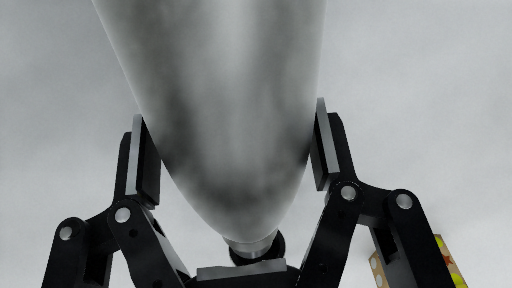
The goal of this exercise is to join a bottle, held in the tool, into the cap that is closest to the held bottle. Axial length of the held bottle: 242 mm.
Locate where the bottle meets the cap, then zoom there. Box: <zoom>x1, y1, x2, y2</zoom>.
<zoom>130, 48, 370, 288</zoom>
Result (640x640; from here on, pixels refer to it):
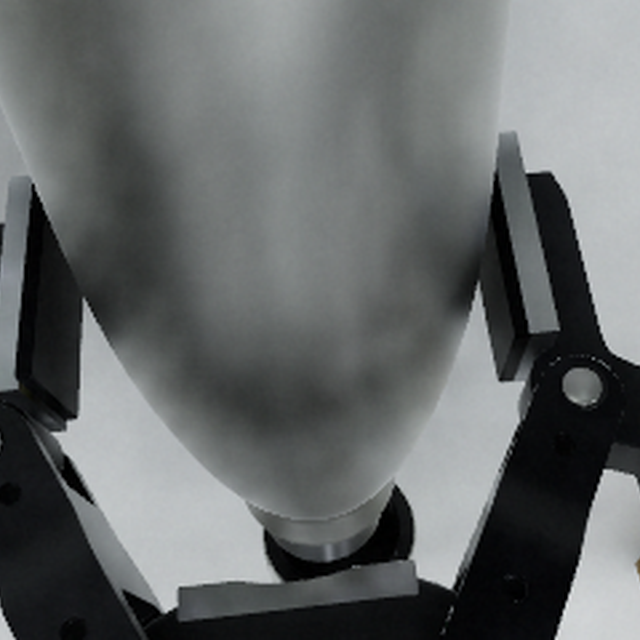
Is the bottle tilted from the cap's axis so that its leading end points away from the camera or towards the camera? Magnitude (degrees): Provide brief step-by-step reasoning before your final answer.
If it were straight, the bottle would be seen about 30° from end-on
It's seen about 25° from end-on
Its back end leans 30 - 25 = 5° towards the camera, so its leading end points away from the camera
Answer: 5 degrees away
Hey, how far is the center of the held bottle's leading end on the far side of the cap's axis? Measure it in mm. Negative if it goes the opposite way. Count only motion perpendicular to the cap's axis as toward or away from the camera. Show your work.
Leading end at [322, 503], cap at [338, 525]
Gap along the axis ≈ 8.9 mm
Pushed straight in, it lands at [324, 519]
Its miss has a component of 7.3 px away from the camera
Scale that way ≈ 3.32 px/mm
Offset = 7.3 / 3.32 = 2.2 mm
Answer: 2.2
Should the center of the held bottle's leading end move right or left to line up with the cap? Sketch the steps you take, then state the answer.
Leading end at [322, 503], cap at [338, 525]
Gap along the axis ≈ 8.9 mm
Pushed straight in, it lands at [324, 519]
Its miss has a component of 13.4 px left
Scale that way ≈ 3.61 px/mm
Offset = 13.4 / 3.61 = 3.7 mm
Answer: right
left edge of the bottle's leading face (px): [263, 510]
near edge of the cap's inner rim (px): [345, 584]
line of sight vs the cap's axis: 28 degrees
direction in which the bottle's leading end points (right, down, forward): [0.05, 0.65, 0.76]
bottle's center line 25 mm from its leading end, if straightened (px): [316, 452]
